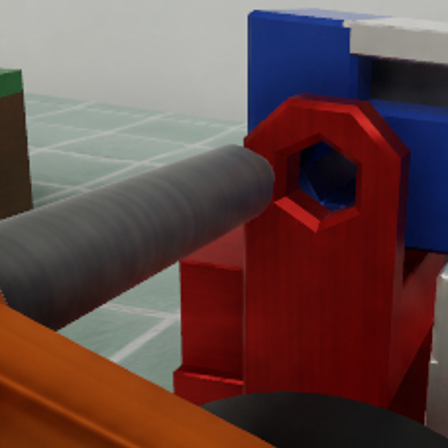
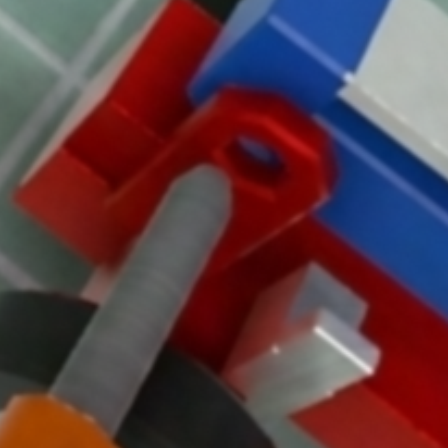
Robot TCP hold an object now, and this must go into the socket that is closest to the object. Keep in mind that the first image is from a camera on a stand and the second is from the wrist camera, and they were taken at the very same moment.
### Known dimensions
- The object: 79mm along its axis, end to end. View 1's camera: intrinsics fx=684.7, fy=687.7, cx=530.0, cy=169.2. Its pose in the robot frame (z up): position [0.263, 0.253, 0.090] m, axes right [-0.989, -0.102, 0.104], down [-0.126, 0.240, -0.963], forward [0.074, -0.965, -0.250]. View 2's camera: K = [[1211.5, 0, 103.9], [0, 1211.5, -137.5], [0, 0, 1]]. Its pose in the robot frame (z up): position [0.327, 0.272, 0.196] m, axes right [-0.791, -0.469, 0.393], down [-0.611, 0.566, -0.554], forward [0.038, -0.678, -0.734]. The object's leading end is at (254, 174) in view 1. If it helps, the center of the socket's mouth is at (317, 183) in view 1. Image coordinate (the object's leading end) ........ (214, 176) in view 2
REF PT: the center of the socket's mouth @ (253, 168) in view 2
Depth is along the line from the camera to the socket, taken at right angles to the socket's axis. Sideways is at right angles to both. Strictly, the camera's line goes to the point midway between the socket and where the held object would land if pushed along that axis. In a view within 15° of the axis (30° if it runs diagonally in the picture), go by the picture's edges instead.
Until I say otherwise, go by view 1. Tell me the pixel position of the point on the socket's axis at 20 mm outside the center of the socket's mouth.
(226, 241)

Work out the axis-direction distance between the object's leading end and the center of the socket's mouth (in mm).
6.2 mm

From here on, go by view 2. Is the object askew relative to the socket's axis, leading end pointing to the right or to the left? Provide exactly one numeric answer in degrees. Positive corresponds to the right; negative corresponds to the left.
0

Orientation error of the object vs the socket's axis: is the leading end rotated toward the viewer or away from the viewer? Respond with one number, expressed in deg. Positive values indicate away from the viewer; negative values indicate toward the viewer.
1

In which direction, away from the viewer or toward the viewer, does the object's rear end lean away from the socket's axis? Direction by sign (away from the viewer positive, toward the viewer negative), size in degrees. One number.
-1

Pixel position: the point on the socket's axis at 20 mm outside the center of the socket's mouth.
(189, 291)

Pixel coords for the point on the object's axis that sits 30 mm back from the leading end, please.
(101, 377)

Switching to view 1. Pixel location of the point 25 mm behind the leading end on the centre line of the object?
(81, 252)

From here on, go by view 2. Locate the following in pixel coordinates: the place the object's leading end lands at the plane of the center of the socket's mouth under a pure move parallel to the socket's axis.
(234, 141)

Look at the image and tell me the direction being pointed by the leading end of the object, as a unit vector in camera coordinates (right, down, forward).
[0.47, -0.55, 0.69]

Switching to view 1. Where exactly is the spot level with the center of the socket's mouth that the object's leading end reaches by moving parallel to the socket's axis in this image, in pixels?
(281, 161)

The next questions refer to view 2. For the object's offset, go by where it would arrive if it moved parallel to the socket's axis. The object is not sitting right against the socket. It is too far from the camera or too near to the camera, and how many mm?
Too near to the camera, by 3.1 mm.

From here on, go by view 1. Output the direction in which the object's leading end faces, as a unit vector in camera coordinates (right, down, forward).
[0.11, -0.22, 0.97]
